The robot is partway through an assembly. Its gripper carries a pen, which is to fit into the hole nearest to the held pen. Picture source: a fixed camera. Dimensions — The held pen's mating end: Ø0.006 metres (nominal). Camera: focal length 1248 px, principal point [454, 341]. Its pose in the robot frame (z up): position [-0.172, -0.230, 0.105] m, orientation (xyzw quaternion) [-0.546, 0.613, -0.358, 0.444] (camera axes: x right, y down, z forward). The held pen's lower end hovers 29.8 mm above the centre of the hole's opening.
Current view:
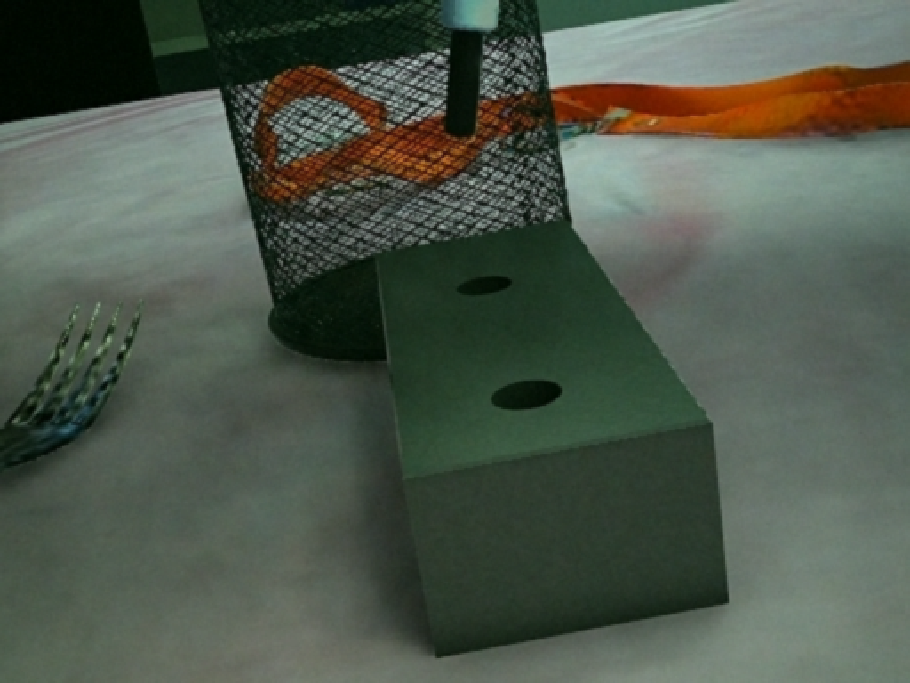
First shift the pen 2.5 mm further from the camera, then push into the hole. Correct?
Not yet. Swing the pen's tail end 13° to the left and 2° nearer to the camera, pivoting on its bottom. Then make that move, and push it straight in.

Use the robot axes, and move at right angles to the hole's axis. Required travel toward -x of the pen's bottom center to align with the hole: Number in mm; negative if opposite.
-2.5

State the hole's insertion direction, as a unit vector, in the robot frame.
[0.00, 0.00, -1.00]

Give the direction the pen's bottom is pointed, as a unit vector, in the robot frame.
[-0.04, 0.23, -0.97]

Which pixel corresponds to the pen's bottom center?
[459, 136]

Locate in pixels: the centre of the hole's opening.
[484, 285]

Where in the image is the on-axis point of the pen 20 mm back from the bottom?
[468, 24]

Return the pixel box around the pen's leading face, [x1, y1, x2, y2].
[443, 133, 476, 139]

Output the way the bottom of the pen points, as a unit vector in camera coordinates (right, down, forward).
[-0.08, 0.95, 0.31]

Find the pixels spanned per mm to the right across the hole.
5.2

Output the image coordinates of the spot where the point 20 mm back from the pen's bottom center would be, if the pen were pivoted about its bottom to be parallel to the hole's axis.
[442, 25]

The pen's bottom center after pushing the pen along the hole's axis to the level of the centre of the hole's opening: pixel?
[483, 289]
